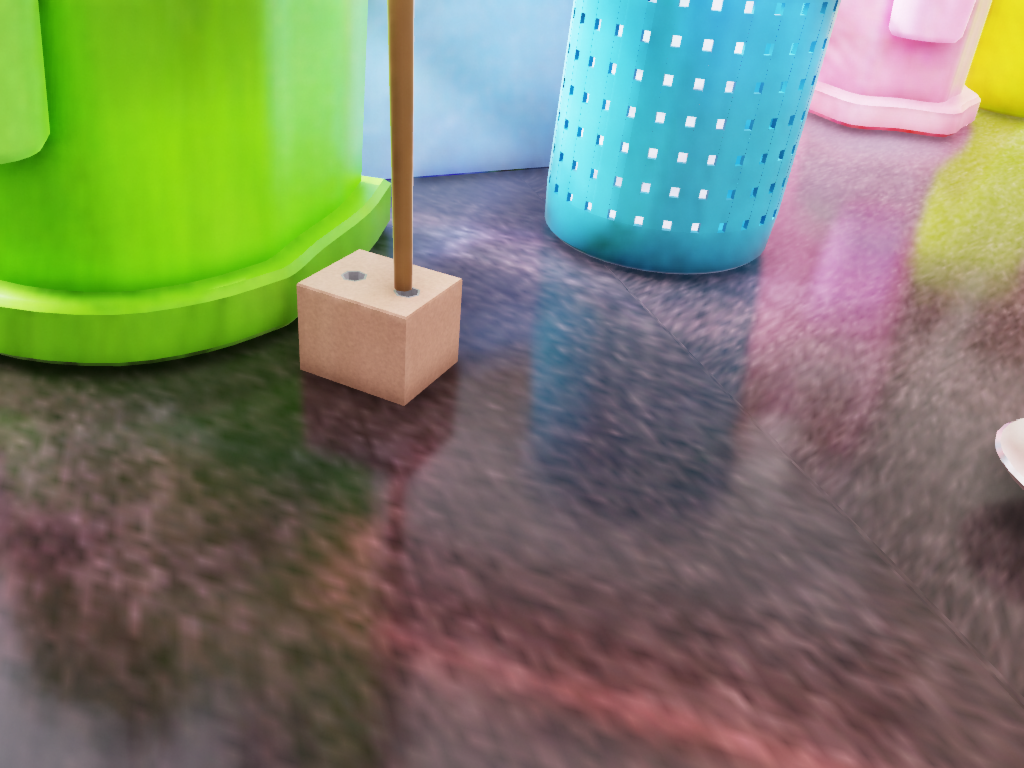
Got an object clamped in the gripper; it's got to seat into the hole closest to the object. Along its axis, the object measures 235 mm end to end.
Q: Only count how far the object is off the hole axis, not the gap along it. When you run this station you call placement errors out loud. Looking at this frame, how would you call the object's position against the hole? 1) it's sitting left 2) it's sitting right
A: 1
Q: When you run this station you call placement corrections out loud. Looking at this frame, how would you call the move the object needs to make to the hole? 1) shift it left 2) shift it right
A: 2
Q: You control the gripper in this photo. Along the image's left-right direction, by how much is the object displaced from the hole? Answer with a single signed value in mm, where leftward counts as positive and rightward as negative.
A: +0.9 mm
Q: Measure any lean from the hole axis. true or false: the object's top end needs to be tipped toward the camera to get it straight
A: true
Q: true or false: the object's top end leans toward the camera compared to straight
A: false
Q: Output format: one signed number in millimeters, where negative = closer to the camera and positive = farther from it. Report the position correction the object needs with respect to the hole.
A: -1.3
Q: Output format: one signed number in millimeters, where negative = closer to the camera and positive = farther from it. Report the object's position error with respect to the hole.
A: 1.3
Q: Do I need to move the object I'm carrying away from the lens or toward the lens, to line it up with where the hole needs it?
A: I need to move it toward the lens.
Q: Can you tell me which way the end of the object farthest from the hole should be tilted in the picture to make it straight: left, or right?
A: Right
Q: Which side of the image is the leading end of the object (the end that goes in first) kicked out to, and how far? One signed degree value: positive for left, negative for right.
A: -2°
